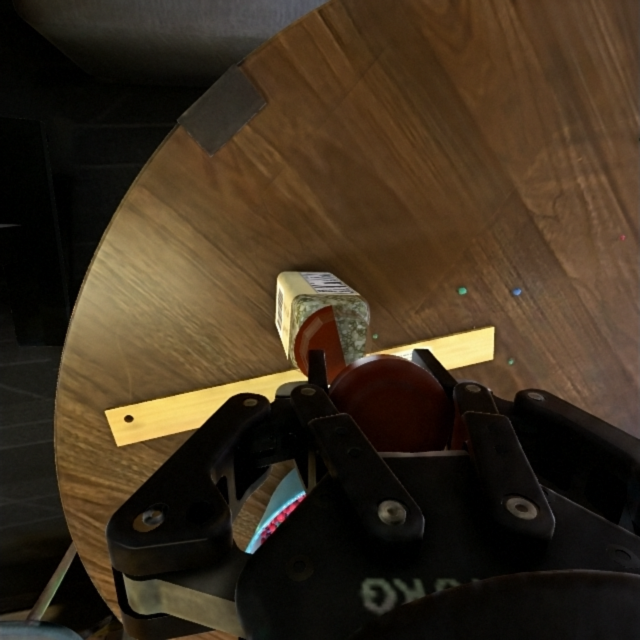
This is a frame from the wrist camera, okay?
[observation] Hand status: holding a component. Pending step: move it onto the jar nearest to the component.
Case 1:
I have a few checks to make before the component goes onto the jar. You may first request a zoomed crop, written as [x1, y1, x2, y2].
[270, 240, 510, 480]
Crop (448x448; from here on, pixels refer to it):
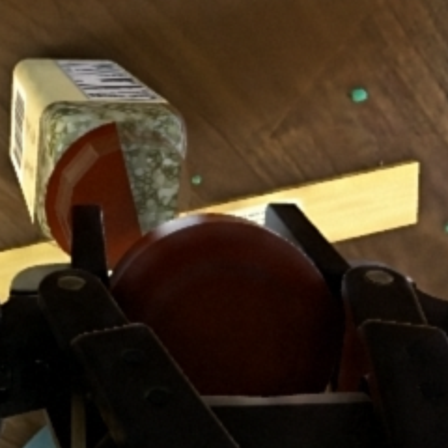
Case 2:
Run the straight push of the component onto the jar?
Not yet. Tilt the component's tail end 10° right and 15° down in the image, pivoting on its leading end. Shift the component 2 mm left and 7 mm up in the image. Then slide it straight on.
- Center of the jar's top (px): (136, 211)
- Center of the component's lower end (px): (208, 322)
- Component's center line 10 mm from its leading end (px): (219, 339)
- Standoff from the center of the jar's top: 43 mm
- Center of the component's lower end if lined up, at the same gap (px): (198, 295)
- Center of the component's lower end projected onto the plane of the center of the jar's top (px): (144, 233)
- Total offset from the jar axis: 7 mm
